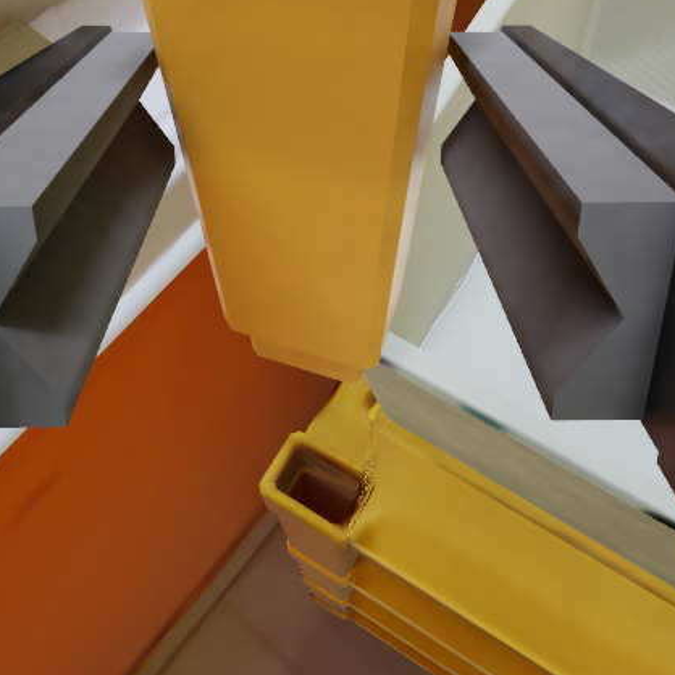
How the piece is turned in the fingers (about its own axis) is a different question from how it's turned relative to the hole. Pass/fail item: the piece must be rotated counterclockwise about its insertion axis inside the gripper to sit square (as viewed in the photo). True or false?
True
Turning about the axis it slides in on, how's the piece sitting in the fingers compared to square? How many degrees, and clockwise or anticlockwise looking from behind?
19 degrees clockwise
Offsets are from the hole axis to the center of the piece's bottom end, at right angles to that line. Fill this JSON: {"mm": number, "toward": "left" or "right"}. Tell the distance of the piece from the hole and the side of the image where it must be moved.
{"mm": 2.5, "toward": "left"}
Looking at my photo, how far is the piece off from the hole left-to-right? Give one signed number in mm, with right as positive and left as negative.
+2.5 mm
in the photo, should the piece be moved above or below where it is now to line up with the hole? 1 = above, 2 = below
2
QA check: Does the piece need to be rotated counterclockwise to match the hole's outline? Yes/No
No
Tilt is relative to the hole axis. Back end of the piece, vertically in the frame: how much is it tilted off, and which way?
2°, up
